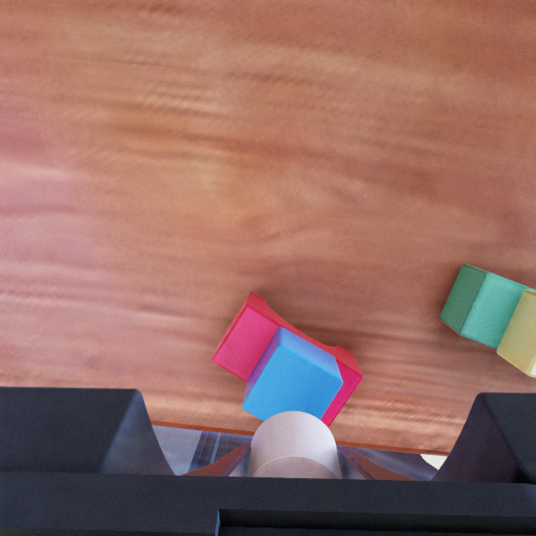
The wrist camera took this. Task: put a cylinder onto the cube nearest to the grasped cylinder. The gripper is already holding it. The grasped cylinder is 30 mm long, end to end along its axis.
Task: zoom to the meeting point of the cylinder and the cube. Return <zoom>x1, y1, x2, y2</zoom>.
<zoom>160, 280, 410, 530</zoom>
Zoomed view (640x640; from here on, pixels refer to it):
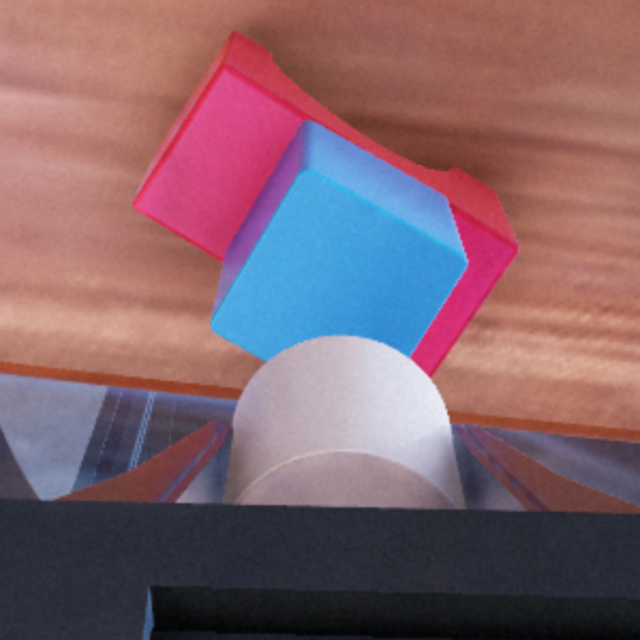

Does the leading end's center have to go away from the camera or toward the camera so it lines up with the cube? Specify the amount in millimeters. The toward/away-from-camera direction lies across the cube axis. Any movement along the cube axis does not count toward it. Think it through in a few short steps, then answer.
Leading end at (340, 438), cube at (337, 294)
Gap along the axis ≈ 25.5 mm
Pushed straight on, it lands at (337, 352)
Its miss has a component of 57.8 px away from the camera
Scale that way ≈ 6.35 px/mm
Offset = 57.8 / 6.35 = 9.1 mm
Final answer: toward, 9.1 mm

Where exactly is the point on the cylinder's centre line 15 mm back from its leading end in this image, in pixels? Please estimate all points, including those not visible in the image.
(342, 501)

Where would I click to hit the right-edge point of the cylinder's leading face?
(450, 436)

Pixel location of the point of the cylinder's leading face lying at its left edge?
(231, 440)

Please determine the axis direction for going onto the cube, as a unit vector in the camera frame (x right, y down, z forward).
[0.03, -0.14, 0.99]

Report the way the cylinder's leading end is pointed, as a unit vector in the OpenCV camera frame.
[0.04, -0.13, 0.99]

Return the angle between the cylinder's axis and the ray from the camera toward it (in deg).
28 degrees

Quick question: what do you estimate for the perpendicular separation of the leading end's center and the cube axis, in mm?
9.1 mm
